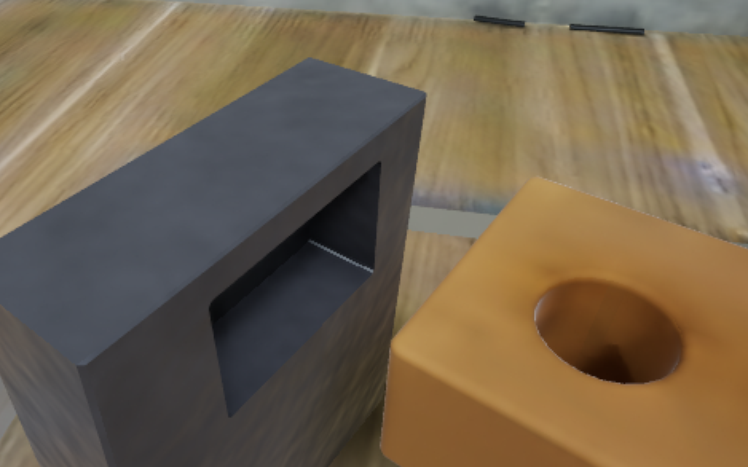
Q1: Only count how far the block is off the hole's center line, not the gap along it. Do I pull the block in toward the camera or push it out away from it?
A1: Push it out away from the camera, 9.9 mm.
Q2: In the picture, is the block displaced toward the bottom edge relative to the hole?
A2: No
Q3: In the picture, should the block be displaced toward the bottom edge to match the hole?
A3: Yes
